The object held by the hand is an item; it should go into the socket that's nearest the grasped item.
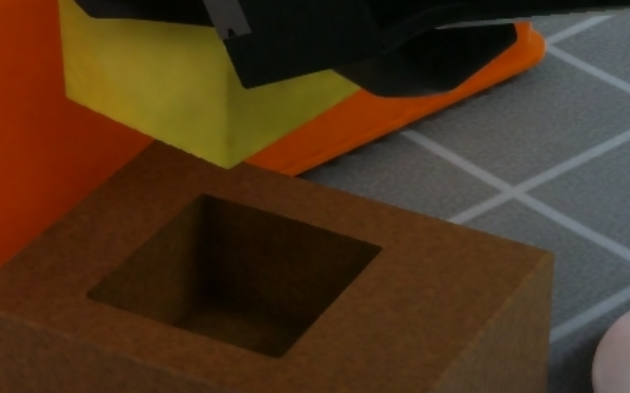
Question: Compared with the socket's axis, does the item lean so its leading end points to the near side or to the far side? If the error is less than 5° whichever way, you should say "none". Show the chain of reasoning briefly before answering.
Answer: If it were straight, the item would be seen about 61° from end-on
It's seen about 60° from end-on
Its rear end leans 61 - 60 = 1° to the near side, so its leading end points to the far side
So: none
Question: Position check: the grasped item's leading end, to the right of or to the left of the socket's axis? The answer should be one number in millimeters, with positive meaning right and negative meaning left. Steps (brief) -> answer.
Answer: Leading end at (221, 91), socket at (237, 271)
Gap along the axis ≈ 33.1 mm
Pushed straight in, it lands at (225, 268)
Its miss has a component of 11.7 px left
Scale that way ≈ 6.17 px/mm
Offset = 11.7 / 6.17 = 1.9 mm
So: -1.9
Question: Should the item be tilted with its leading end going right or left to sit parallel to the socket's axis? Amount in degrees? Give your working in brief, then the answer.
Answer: Leading end at (221, 91)
10 mm back along its center line: (218, 34)
If it were straight, that would be at (219, 34)
The difference has a component of 0.9 px left
At about 6.54 px/mm, that's 0.9 / 6.54 = 0.1 mm
Its rear end leans asin(0.1 / 10) = 1° that way, so its leading end points right
So: left, 1°
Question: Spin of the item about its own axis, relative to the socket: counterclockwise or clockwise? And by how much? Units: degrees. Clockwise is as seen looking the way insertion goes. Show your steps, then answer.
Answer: Across its leading end, its midline runs from (141, 57) to (304, 126)
Matched to the socket, that would run from (128, 66) to (317, 117)
So it's rolled about 11° clockwise
So: clockwise, 11°
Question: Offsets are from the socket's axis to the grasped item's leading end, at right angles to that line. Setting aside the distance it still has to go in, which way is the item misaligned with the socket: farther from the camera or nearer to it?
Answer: Farther
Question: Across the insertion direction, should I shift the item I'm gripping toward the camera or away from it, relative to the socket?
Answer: I should shift it toward the camera.
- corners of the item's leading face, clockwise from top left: (63, 99), (215, 17), (376, 82), (228, 172)
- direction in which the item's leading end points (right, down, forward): [-0.01, 0.85, 0.53]
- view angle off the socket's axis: 56°
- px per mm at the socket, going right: 6.2
